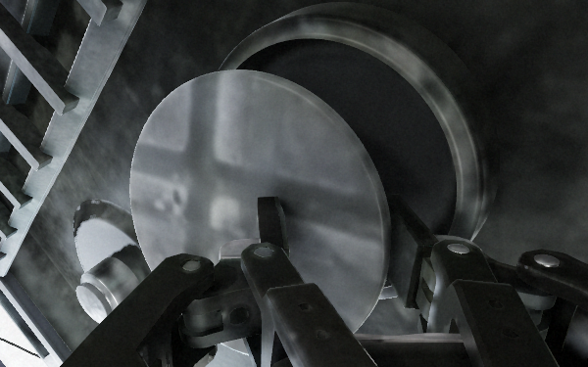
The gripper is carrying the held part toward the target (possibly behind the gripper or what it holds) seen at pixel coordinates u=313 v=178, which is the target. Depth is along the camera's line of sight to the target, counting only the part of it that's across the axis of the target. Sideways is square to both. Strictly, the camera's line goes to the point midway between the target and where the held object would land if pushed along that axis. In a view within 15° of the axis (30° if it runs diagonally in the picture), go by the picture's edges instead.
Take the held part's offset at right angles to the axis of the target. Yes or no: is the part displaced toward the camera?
No
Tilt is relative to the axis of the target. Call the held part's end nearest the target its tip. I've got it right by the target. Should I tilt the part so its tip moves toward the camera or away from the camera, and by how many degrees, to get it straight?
Tip toward the camera, 11.6°
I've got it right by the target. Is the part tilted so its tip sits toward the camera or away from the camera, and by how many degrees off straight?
Tip away from the camera, 11.6°
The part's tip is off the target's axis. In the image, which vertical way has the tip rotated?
Down
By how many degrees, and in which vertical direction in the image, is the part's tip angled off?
6.0° down
